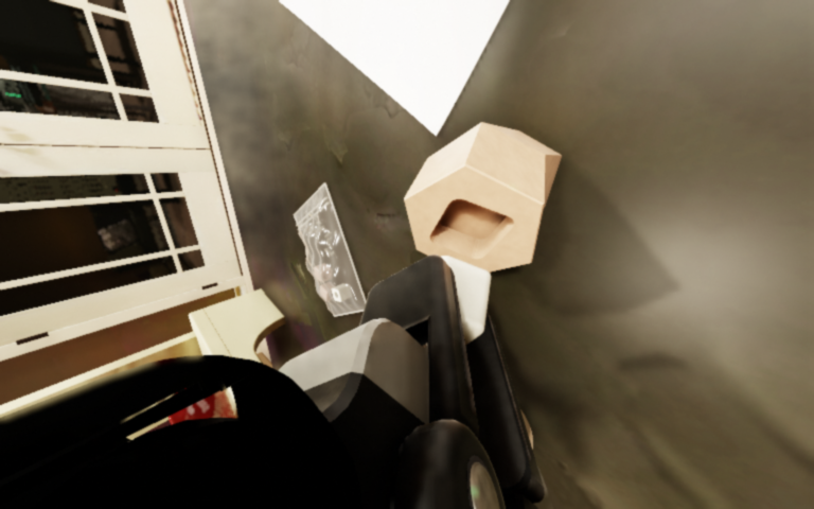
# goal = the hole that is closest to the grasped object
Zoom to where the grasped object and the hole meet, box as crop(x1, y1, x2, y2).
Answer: crop(420, 130, 580, 290)
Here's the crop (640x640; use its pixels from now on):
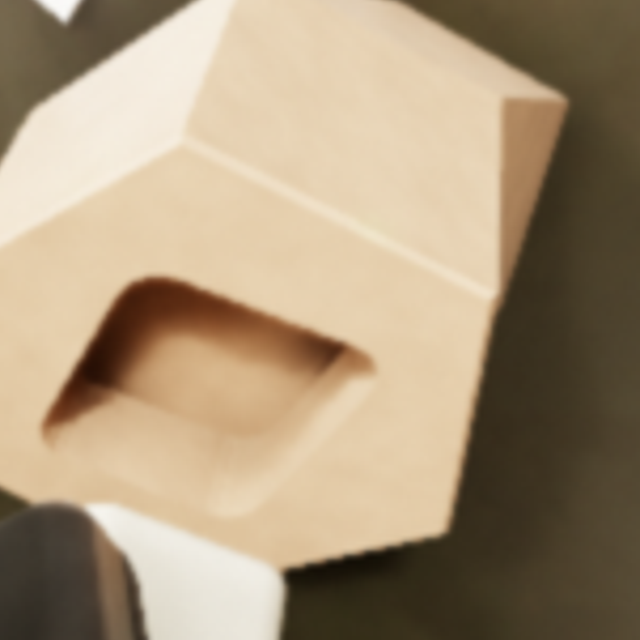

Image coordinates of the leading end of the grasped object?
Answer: (134, 600)

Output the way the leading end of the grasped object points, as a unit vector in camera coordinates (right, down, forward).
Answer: [0.32, -0.66, 0.68]

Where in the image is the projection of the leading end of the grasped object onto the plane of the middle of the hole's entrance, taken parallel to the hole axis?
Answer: (190, 407)

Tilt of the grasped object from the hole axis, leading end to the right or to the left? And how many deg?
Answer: Left, 1.0 degrees

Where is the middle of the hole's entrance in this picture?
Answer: (192, 408)

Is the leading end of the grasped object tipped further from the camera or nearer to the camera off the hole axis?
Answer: Further

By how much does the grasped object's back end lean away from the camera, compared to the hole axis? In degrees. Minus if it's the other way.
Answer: -5.5
